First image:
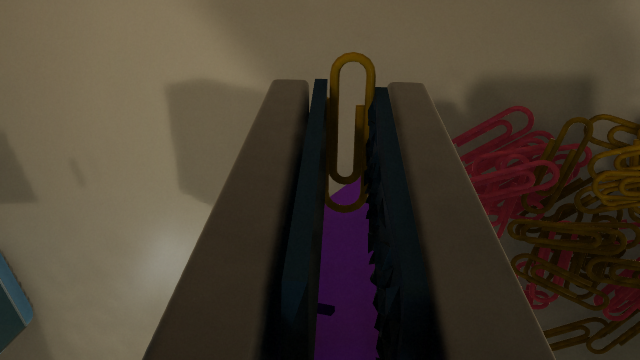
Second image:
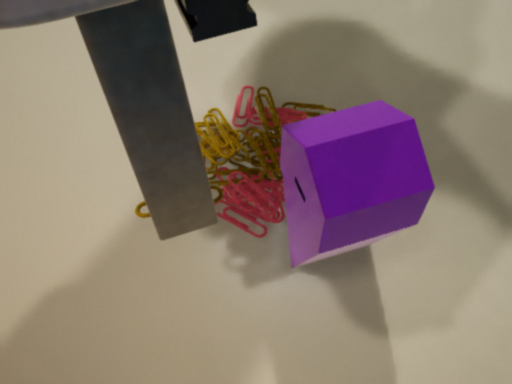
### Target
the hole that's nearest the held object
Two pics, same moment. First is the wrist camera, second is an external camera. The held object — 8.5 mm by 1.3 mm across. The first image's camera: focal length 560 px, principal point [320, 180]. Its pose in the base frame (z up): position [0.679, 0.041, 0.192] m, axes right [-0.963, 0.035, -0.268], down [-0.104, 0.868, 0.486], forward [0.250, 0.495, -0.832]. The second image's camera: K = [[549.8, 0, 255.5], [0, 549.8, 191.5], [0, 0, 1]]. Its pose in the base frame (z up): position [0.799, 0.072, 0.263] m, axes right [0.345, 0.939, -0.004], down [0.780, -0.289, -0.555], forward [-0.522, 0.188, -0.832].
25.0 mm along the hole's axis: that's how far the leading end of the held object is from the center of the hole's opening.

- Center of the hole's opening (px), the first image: [310, 306]
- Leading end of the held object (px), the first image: [343, 212]
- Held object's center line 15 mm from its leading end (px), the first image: [346, 137]
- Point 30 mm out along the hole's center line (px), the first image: [308, 180]
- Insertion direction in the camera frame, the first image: [0.00, 0.86, 0.50]
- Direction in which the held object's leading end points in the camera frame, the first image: [-0.01, 0.85, 0.52]
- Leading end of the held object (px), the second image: [222, 191]
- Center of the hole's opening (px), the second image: [299, 189]
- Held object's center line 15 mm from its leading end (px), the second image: [179, 202]
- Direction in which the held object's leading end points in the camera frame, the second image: [0.95, -0.24, 0.18]
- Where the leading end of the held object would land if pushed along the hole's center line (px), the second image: [293, 172]
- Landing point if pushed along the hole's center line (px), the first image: [341, 316]
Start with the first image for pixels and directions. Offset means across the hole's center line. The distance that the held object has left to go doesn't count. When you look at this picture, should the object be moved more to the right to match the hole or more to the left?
left
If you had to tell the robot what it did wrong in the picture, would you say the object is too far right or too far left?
I'd say it's too far right.
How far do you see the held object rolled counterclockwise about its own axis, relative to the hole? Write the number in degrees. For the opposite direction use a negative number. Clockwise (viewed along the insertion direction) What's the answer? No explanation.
11
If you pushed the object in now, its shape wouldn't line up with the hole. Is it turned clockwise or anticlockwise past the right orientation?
It's turned anticlockwise past it.
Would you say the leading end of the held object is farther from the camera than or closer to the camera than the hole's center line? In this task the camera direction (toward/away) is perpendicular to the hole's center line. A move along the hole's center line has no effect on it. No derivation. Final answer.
Closer
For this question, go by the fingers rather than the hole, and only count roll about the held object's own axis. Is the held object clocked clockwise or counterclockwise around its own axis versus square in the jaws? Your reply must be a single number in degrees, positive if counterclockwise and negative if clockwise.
-2
